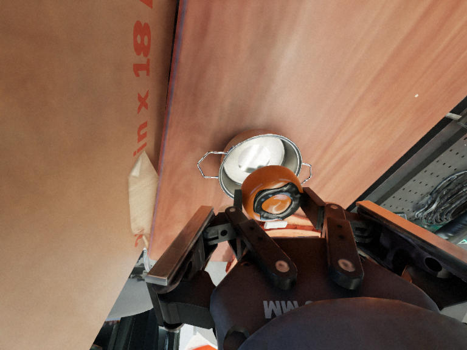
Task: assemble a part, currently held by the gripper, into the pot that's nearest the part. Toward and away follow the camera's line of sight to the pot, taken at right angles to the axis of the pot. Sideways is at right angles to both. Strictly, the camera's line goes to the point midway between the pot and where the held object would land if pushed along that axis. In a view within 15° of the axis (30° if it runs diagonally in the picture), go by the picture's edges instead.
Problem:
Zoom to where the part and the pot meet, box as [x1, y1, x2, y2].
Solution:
[170, 90, 320, 240]
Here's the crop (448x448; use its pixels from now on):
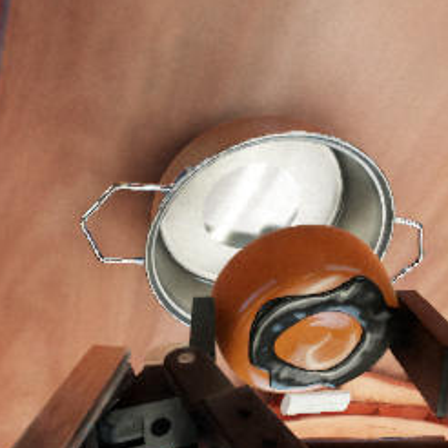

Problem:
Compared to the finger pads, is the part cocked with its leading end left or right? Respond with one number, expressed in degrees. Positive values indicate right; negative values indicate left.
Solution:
-9.5

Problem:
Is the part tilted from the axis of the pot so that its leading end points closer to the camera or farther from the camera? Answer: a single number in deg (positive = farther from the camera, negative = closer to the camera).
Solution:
+0.5
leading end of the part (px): (290,289)
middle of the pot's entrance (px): (271,251)
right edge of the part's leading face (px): (367,255)
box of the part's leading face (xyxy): [210, 221, 369, 345]
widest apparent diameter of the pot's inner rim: 253 px
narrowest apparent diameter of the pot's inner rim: 188 px
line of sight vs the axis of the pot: 41.4 degrees
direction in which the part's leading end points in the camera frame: [-0.15, -0.60, 0.79]
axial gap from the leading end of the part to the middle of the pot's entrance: 23 mm
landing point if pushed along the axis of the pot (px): (272,251)
